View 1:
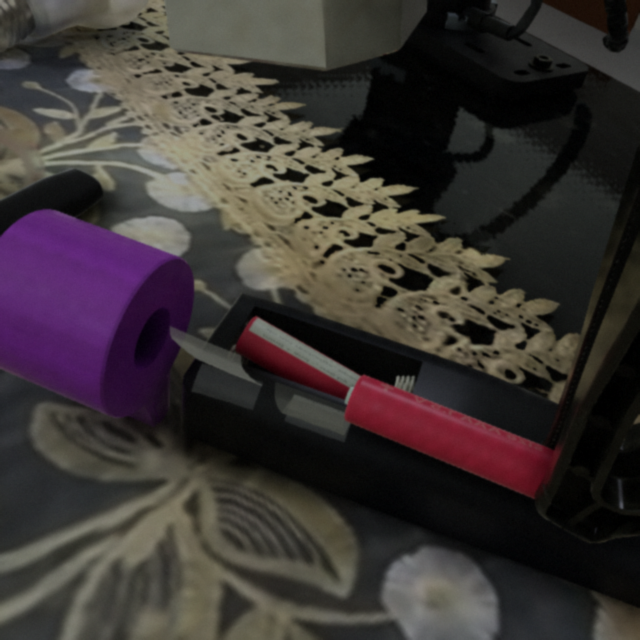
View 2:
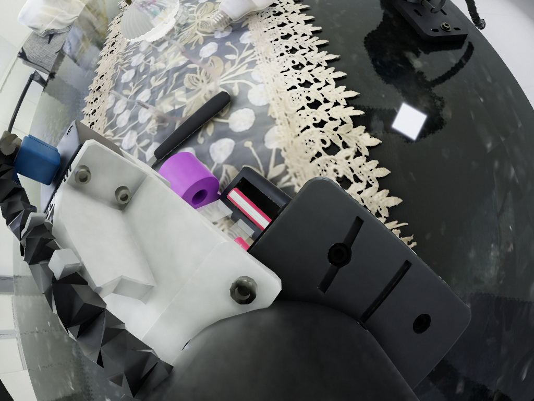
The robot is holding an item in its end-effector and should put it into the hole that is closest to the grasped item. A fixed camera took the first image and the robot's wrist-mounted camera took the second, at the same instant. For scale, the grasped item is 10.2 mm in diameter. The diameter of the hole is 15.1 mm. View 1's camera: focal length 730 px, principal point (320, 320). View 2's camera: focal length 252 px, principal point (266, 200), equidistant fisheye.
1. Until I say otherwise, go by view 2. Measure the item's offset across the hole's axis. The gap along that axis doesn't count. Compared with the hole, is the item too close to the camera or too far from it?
Too close
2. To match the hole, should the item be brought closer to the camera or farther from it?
Farther
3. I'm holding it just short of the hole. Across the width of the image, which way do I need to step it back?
To the right.
